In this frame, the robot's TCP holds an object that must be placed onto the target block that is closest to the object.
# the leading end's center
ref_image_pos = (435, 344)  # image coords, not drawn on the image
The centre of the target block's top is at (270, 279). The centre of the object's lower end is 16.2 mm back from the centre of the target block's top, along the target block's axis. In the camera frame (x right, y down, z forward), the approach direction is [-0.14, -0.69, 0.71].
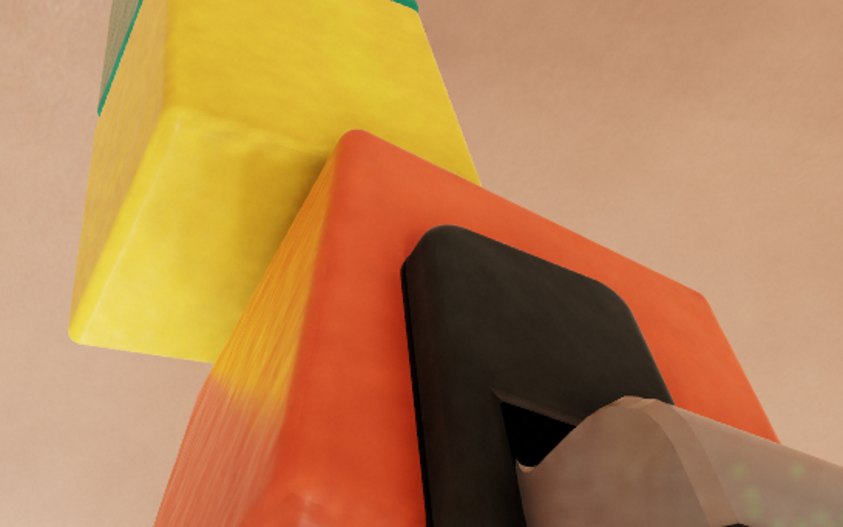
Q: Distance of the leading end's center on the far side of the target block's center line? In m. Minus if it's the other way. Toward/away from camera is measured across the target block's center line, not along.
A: -0.0005
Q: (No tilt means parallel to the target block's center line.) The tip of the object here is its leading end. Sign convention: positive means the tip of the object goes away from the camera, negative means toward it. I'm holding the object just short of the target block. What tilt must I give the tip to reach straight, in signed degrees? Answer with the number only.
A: -17
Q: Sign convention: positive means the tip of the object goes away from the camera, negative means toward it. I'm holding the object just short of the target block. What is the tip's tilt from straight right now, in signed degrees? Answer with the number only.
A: 17
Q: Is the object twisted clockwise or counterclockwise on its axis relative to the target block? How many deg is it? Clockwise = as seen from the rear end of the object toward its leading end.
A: 0°
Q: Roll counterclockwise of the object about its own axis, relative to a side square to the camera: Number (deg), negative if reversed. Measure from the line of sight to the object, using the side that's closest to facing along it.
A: -31
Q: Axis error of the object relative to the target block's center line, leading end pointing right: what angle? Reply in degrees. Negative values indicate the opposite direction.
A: +11
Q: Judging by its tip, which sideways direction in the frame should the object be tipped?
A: Left
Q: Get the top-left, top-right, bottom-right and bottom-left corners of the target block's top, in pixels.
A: (167, 116), (493, 205), (338, 386), (64, 347)
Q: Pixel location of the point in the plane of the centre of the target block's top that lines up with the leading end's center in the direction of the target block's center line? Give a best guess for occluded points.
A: (411, 252)
